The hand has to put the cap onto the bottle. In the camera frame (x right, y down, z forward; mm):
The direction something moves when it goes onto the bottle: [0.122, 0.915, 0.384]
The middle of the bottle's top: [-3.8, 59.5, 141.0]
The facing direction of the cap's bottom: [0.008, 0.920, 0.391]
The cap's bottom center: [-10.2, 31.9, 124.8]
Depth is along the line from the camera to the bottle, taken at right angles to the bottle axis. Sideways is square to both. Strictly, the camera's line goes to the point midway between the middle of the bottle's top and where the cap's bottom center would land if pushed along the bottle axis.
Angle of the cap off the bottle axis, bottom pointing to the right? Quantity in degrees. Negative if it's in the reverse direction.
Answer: -6.4
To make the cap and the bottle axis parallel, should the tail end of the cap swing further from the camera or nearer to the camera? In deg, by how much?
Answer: 1.4° further
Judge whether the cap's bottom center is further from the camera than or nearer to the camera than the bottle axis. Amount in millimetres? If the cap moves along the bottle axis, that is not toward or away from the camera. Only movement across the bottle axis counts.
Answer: 4 mm nearer
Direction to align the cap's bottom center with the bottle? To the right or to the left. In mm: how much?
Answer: 3 mm right
